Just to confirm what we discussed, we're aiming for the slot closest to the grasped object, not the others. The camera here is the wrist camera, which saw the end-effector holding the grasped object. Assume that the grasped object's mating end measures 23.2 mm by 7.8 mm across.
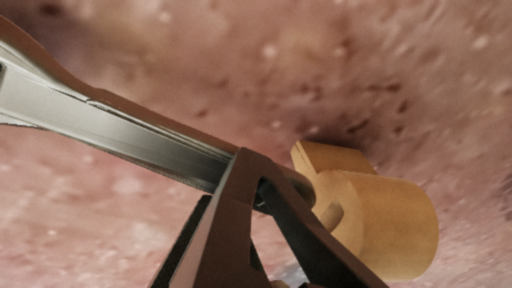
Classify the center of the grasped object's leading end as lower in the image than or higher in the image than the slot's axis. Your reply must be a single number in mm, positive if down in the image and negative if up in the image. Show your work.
Leading end at (310, 205), slot at (325, 224)
Gap along the axis ≈ 8.8 mm
Pushed straight in, it lands at (327, 206)
Its miss has a component of 17.5 px up in the image
Scale that way ≈ 2.38 px/mm
Offset = 17.5 / 2.38 = 7.4 mm
Final answer: -7.4

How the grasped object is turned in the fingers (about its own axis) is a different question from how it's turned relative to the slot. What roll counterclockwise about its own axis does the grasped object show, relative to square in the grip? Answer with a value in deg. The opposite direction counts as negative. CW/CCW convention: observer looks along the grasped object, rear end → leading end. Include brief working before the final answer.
Across its leading end, its midline runs from (303, 211) to (317, 199)
Square in the fingers, that would run from (303, 211) to (317, 198)
So it's rolled about 2° clockwise
Final answer: -2

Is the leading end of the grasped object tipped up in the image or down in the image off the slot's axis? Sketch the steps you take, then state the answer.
Leading end at (310, 205)
50 mm back along its center line: (205, 162)
If it were straight, that would be at (195, 195)
The difference has a component of 33.7 px up in the image
At about 2.76 px/mm, that's 33.7 / 2.76 = 12.2 mm
Its rear end leans asin(12.2 / 50) = 14° that way, so its leading end points down in the image
Final answer: down

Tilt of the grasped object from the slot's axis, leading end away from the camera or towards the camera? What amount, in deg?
away, 3°

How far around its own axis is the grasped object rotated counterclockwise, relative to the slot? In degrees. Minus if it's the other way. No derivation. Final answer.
-1

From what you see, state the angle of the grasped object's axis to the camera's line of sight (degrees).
54°

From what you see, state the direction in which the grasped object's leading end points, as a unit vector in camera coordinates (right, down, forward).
[0.83, 0.38, 0.42]

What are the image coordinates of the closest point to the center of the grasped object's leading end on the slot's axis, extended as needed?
(308, 223)
